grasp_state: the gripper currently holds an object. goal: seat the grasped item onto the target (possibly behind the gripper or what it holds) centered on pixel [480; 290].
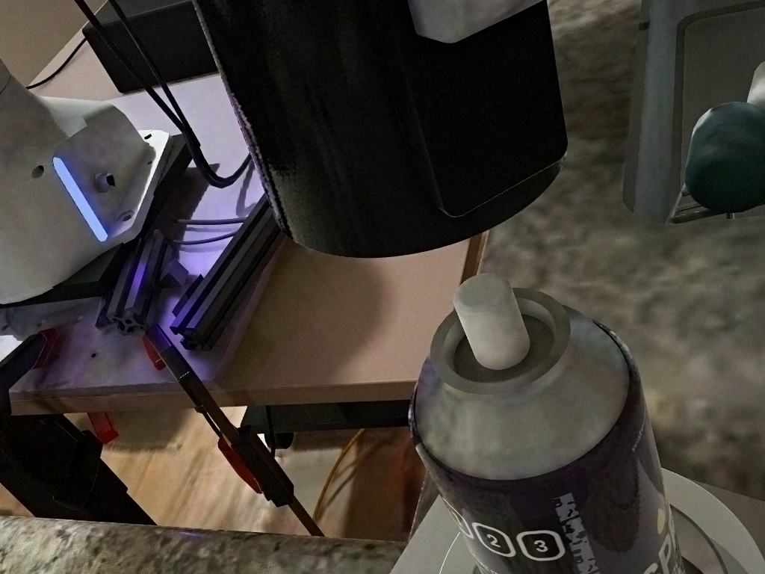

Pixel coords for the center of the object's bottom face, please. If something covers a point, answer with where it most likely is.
(415, 166)
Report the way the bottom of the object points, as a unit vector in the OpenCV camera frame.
[0.25, 0.76, 0.60]
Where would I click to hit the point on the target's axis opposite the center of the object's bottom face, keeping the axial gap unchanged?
(430, 156)
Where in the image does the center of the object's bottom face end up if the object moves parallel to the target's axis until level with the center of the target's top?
(468, 299)
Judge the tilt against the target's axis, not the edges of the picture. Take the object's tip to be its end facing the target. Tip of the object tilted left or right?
Left
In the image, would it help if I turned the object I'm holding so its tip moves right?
Yes
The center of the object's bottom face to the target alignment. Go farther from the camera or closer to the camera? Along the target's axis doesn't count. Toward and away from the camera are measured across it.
farther
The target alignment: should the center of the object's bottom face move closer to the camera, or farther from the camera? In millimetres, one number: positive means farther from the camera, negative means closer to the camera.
+1.2
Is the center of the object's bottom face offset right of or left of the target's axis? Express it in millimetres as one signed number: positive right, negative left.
-3.0
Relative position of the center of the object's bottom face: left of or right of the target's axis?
left
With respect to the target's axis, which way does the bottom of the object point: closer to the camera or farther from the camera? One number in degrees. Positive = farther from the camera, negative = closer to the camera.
-2
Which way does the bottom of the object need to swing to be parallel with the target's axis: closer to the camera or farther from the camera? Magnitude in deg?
2° farther
